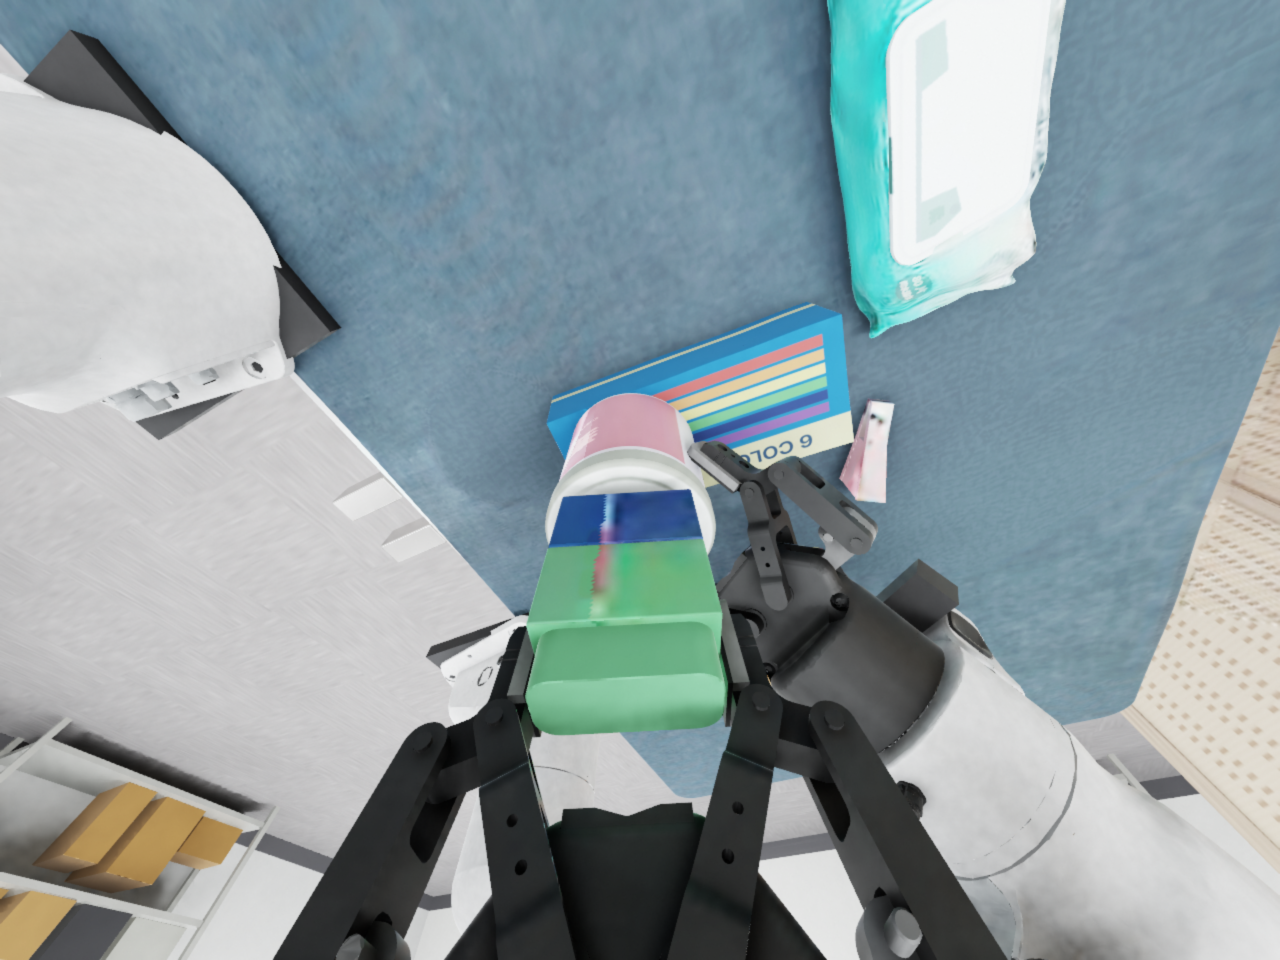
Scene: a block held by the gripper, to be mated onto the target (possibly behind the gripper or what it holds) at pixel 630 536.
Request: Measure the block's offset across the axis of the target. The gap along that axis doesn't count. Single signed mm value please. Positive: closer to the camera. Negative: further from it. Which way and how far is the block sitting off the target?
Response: 9.1

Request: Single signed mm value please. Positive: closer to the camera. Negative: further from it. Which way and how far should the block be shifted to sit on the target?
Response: -9.1

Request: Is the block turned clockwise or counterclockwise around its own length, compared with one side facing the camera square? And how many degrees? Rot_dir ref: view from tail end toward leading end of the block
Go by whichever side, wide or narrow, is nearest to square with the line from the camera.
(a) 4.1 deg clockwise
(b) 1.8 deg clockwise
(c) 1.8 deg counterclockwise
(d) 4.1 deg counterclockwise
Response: d
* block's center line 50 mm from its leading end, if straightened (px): (628, 626)
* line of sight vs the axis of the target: 40.6 deg
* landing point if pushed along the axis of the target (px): (631, 524)
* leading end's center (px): (630, 543)
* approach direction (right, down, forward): [0.00, -0.54, 0.84]

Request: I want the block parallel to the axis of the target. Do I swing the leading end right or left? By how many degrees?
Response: right, 1.0 deg

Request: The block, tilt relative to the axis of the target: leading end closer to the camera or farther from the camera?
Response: farther

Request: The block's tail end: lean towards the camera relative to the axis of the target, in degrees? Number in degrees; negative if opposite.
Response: 3.4
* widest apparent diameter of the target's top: 169 px
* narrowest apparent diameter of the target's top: 131 px
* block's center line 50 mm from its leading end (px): (630, 621)
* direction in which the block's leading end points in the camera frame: [-0.02, -0.49, 0.87]

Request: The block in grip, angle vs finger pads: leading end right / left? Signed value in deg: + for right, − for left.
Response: 0.2
